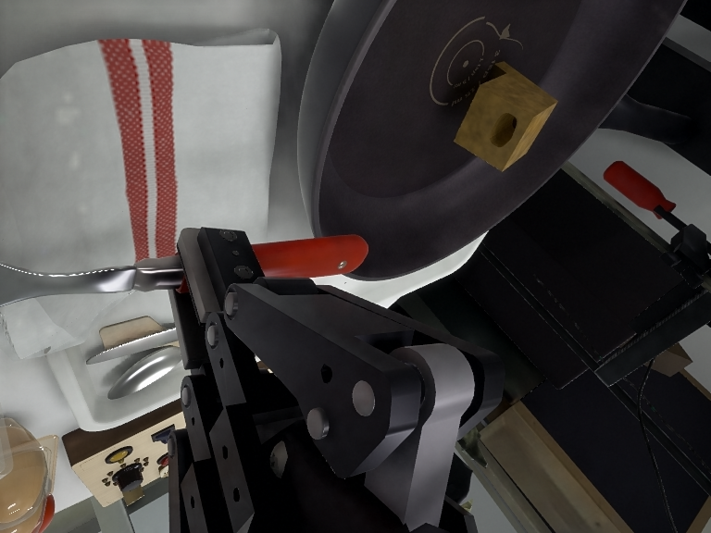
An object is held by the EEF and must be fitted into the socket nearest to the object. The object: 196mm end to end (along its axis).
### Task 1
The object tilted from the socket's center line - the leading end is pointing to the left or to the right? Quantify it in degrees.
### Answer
right, 8°
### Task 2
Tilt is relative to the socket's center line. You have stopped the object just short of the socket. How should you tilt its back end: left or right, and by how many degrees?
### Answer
Right, 8°
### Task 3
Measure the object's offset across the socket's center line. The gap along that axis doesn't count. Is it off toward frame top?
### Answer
No
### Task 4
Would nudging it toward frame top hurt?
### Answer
No
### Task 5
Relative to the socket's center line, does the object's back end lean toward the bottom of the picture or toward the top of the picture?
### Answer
up
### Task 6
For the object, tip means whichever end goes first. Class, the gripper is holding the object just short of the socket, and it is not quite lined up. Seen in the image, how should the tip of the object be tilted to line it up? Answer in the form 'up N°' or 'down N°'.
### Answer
up 19°
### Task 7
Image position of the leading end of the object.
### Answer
[363, 252]
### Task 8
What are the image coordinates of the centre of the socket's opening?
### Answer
[503, 130]
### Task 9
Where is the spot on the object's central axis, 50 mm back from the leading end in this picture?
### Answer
[273, 262]
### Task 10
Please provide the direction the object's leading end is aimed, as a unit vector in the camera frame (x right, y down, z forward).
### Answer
[0.69, -0.10, 0.72]
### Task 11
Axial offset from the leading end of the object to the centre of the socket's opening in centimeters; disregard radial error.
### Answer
15.16 cm
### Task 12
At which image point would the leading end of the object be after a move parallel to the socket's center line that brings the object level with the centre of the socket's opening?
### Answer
[498, 156]
